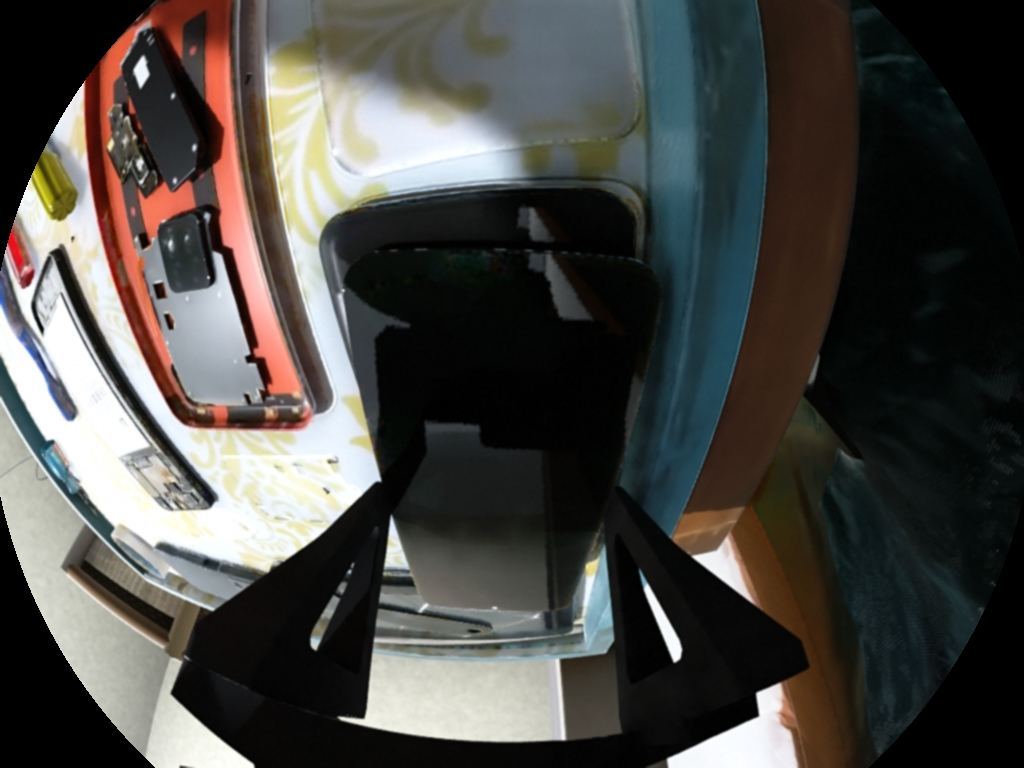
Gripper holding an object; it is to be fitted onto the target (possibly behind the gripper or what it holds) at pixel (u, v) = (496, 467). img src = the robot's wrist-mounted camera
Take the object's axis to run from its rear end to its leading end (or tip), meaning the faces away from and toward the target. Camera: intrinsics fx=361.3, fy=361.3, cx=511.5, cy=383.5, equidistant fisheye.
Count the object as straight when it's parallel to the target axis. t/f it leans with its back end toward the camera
true
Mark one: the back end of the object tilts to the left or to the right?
left
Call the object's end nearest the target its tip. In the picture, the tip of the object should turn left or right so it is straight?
left
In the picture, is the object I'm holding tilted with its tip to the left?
No
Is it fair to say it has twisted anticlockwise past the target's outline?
No
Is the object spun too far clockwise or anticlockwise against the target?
clockwise
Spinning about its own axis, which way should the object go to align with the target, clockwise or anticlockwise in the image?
It should go anticlockwise.
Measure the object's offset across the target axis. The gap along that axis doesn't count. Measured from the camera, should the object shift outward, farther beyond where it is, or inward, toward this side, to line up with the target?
Inward
